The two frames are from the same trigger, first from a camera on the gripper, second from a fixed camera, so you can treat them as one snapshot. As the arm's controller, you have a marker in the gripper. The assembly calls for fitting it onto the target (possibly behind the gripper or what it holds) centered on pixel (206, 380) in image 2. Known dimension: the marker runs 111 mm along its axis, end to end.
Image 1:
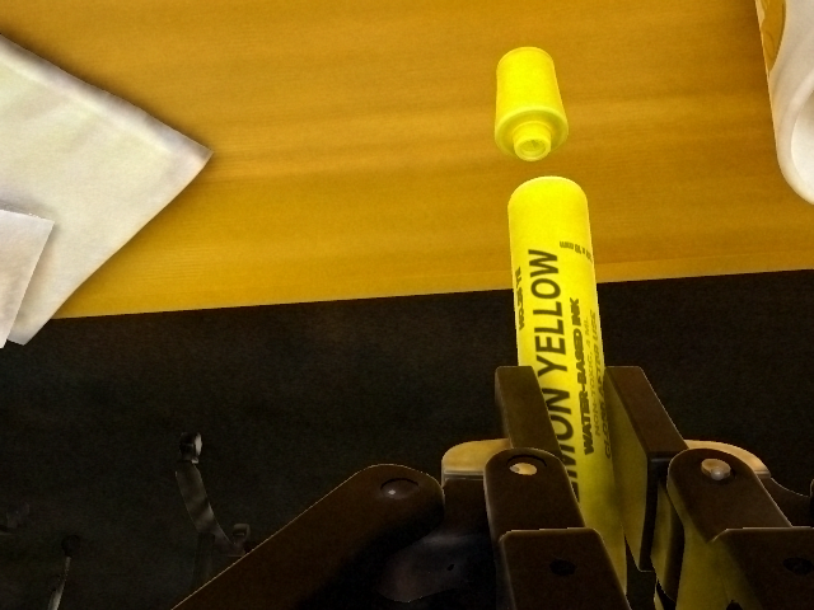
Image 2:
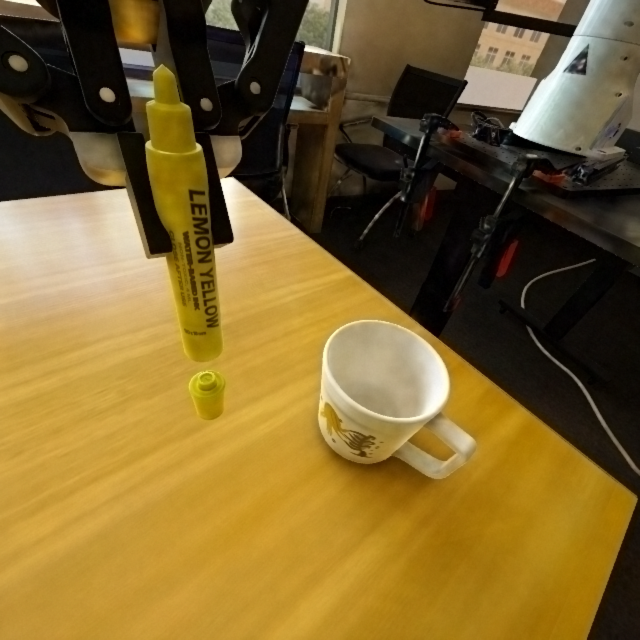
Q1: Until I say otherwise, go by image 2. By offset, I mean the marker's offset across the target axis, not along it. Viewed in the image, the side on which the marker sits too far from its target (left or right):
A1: Right
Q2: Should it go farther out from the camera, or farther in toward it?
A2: Farther in toward the camera, 3 mm.
